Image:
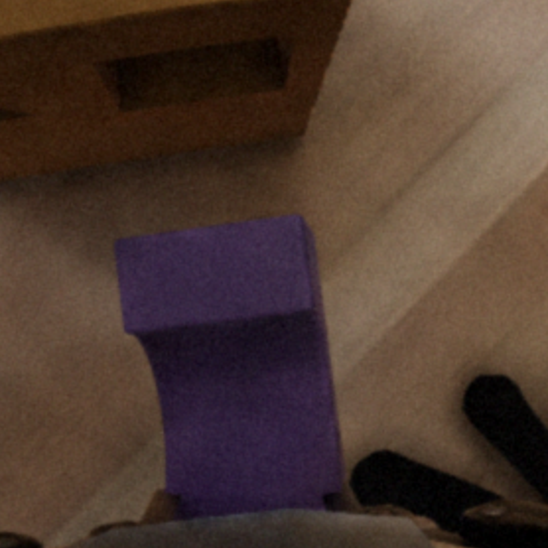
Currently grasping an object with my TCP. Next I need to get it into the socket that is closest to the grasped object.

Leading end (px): [221, 233]
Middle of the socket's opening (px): [198, 77]
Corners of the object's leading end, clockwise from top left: [111, 239], [302, 212], [313, 229], [159, 250]
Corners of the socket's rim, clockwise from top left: [91, 62], [295, 34], [285, 89], [121, 112]
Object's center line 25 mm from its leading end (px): [236, 349]
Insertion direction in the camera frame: [-0.15, -0.99, 0.07]
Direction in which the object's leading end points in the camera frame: [-0.13, -0.99, 0.08]
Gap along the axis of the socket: 33.4 mm
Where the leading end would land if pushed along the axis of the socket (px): [201, 84]
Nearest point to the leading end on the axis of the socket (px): [219, 231]
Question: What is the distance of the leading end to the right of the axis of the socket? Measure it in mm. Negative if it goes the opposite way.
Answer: 0.3
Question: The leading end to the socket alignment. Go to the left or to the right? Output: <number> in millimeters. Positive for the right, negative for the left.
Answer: -0.3
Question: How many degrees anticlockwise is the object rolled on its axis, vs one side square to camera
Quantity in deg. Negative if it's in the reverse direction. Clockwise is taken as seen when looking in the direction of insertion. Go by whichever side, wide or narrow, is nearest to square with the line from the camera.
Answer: 9
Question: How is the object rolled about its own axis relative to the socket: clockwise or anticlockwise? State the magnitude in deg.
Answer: 8 deg anticlockwise
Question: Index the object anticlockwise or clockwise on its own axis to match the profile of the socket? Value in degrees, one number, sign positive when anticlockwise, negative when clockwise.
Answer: -8
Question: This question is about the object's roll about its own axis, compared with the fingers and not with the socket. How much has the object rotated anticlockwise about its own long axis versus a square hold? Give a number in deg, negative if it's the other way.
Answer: 8
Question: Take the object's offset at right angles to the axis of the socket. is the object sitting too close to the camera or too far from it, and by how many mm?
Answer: too far from the camera, 5.9 mm
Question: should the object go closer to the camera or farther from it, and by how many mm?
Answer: closer to the camera, 5.9 mm
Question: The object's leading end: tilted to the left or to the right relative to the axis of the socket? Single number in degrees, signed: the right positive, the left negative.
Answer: 1
